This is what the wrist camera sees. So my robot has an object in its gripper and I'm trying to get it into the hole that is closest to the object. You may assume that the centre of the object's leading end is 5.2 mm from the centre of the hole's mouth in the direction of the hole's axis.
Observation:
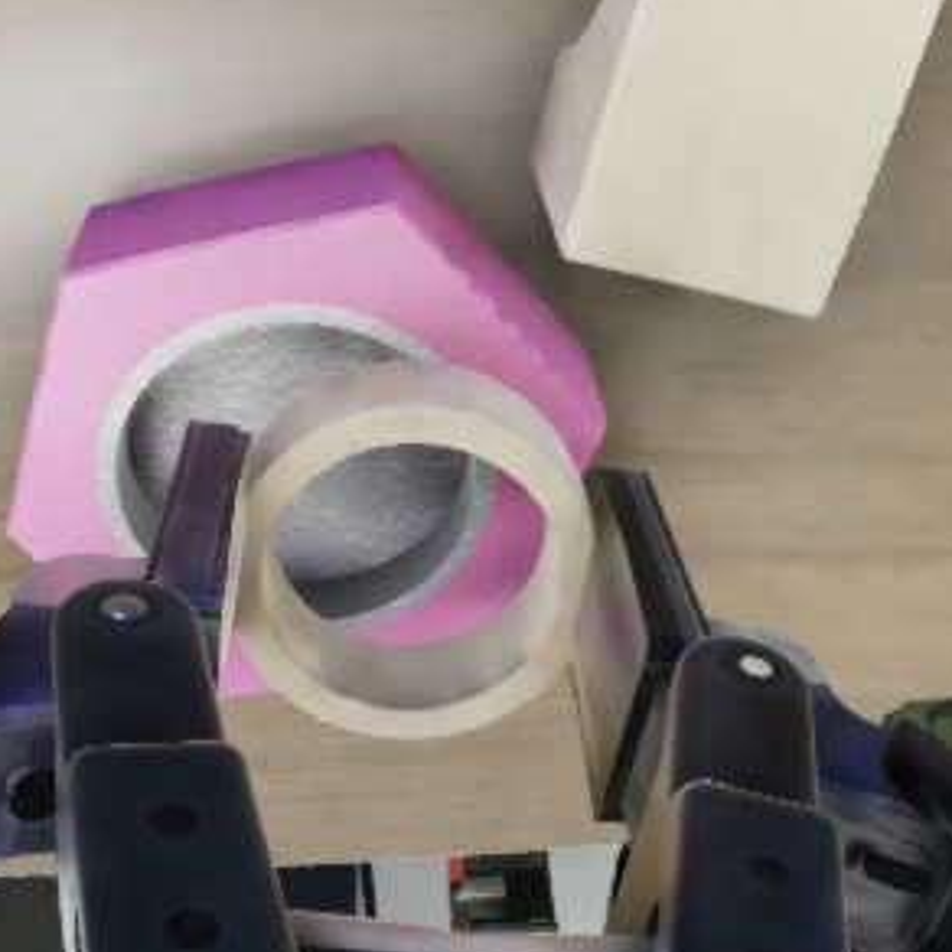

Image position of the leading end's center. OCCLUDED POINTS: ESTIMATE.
(408, 523)

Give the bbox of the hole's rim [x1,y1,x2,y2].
[115, 323, 475, 622]

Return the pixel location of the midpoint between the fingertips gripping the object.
(411, 523)

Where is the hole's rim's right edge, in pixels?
(476, 485)

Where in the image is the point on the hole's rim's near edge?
(291, 322)

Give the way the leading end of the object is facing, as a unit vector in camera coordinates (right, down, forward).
[0.02, -0.49, 0.87]

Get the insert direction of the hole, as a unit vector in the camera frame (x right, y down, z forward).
[0.01, -0.64, 0.77]

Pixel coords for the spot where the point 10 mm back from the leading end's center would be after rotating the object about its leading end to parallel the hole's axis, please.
(411, 576)

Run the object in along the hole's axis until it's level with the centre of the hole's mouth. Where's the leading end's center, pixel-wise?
(407, 498)

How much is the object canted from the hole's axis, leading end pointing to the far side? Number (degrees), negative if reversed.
10

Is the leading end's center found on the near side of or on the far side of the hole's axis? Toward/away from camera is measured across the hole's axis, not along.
far side

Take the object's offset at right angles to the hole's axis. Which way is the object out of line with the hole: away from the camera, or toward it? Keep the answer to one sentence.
It is out of line away from the camera.
